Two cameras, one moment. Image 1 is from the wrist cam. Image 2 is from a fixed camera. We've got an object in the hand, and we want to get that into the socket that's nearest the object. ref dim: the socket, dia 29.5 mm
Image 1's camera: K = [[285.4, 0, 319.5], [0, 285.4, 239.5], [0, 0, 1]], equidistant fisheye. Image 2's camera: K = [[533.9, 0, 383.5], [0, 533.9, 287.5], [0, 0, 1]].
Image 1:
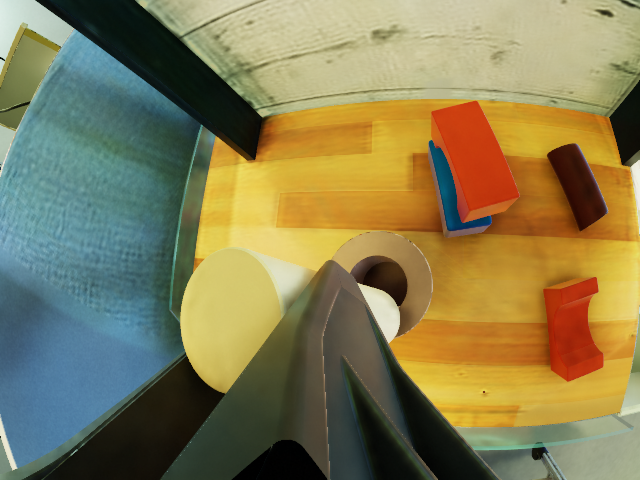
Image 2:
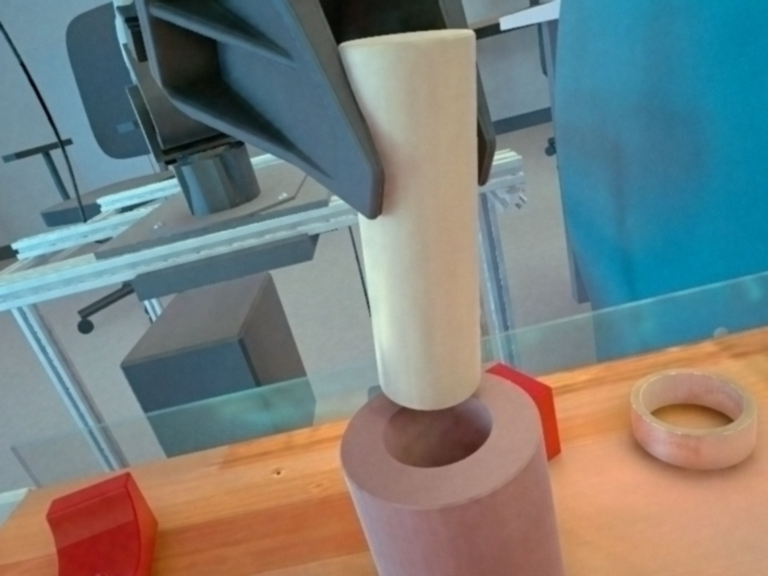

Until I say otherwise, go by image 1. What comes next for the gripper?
Tilt the object's rear end 7.5 degrees right and 5.6 degrees down in the image, pivoting on its leading end. Move the object 2.4 mm right and 15.2 mm up in the image. Then slide it straight in.
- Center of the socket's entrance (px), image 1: [376, 286]
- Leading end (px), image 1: [369, 319]
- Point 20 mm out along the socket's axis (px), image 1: [369, 286]
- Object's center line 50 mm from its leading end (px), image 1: [318, 321]
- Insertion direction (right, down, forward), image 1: [0.35, 0.15, 0.93]
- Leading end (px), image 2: [429, 377]
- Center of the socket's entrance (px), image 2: [436, 427]
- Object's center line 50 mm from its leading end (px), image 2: [417, 213]
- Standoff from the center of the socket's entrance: 5.3 mm
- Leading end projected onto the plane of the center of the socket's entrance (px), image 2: [433, 392]
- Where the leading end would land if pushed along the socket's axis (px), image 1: [371, 318]
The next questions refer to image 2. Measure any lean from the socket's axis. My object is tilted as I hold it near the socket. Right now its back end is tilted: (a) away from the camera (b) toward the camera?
b
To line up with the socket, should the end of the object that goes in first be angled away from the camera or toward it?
toward
